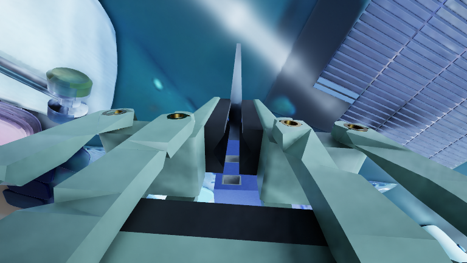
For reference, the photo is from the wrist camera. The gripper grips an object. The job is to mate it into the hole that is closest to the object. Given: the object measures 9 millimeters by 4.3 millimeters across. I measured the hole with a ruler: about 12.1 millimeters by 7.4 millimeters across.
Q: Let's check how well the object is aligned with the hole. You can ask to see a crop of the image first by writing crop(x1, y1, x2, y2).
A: crop(170, 80, 280, 190)
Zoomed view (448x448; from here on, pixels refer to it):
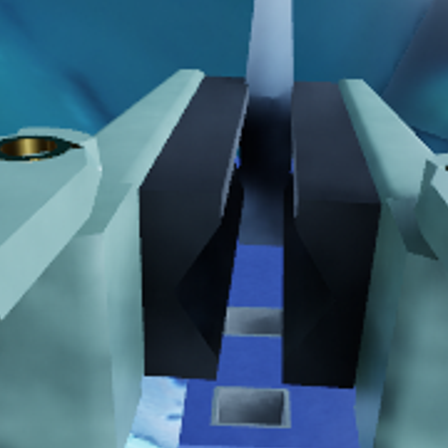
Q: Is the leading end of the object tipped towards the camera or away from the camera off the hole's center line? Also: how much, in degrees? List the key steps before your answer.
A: If it were straight, the object would be seen about 53° from end-on
It's seen about 61° from end-on
Its back end leans 61 - 53 = 8° away from the camera, so its leading end points towards the camera
Final answer: 8 deg towards
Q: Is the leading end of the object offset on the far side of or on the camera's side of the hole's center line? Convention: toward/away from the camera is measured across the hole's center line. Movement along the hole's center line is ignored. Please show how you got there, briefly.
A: Leading end at (261, 240), hole at (253, 321)
Gap along the axis ≈ 22.8 mm
Pushed straight in, it lands at (256, 329)
Its miss has a component of 7.5 px towards the camera
Scale that way ≈ 3.48 px/mm
Offset = 7.5 / 3.48 = 2.2 mm
Final answer: Camera's side
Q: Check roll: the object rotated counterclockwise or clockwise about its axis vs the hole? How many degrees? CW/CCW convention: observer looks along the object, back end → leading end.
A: 2 deg clockwise
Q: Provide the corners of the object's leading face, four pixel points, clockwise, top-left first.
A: (240, 234), (283, 236), (283, 247), (238, 244)
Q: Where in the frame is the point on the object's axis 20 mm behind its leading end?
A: (266, 137)
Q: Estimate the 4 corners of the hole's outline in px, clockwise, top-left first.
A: (225, 307), (282, 310), (283, 335), (223, 333)
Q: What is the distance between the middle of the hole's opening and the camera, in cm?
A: 12.6 cm
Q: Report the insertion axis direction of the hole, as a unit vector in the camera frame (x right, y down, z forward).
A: [-0.04, 0.83, 0.56]
